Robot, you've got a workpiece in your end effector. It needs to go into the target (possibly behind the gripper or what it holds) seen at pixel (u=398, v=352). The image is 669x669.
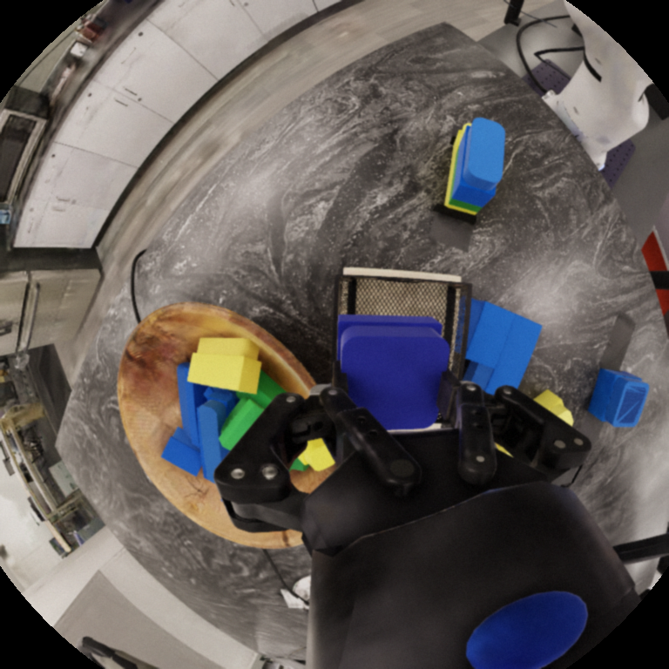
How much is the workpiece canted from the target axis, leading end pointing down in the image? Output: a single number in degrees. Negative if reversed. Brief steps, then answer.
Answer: Leading end at [383, 360]
30 mm back along its center line: [391, 380]
If it were straight, that would be at [381, 373]
The difference has a component of 7.5 px down in the image
At about 1.63 px/mm, that's 7.5 / 1.63 = 4.6 mm
Its rear end leans asin(4.6 / 30) = 9° that way, so its leading end points up in the image
So: -9
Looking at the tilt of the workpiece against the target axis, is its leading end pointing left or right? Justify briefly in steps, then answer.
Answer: Leading end at [383, 360]
30 mm back along its center line: [391, 380]
If it were straight, that would be at [381, 373]
The difference has a component of 10.7 px right
At about 1.71 px/mm, that's 10.7 / 1.71 = 6.3 mm
Its rear end leans asin(6.3 / 30) = 12° that way, so its leading end points left
So: Left
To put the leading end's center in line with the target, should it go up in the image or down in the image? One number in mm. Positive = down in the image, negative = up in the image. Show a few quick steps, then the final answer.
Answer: Leading end at [383, 360], target at [398, 352]
Gap along the axis ≈ 13.8 mm
Pushed straight in, it lands at [384, 356]
Its miss has a component of 3.8 px down in the image
Scale that way ≈ 1.34 px/mm
Offset = 3.8 / 1.34 = 2.8 mm
So: -2.8
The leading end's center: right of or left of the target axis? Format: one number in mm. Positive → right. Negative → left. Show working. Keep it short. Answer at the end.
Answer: Leading end at [383, 360], target at [398, 352]
Gap along the axis ≈ 13.8 mm
Pushed straight in, it lands at [384, 356]
Its miss has a component of 14.0 px left
Scale that way ≈ 1.36 px/mm
Offset = 14.0 / 1.36 = 10.3 mm
So: -10.3
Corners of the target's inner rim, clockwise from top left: [339, 276], [468, 284], [450, 422], [333, 411]
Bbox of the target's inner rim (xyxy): [333, 276, 468, 422]
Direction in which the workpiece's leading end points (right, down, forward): [0.01, -0.31, 0.95]
